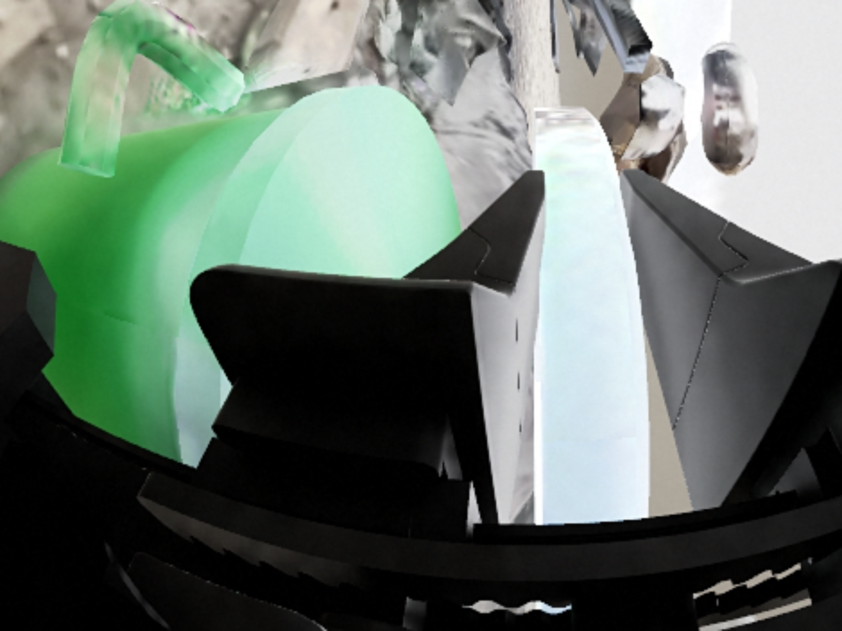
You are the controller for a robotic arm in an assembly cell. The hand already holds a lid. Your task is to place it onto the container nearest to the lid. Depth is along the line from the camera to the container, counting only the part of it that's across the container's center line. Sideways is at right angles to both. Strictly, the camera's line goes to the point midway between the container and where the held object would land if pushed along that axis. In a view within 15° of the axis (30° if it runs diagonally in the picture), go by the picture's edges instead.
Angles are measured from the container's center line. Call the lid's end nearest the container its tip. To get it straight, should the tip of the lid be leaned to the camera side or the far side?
Lean it 7° to the far side.
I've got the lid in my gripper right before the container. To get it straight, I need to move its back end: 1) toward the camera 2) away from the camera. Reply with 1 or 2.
1
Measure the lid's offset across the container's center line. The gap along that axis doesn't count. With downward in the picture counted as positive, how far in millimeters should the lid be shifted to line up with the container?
-8.7 mm
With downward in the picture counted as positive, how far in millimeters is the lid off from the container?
+8.7 mm
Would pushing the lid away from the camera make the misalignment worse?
Yes
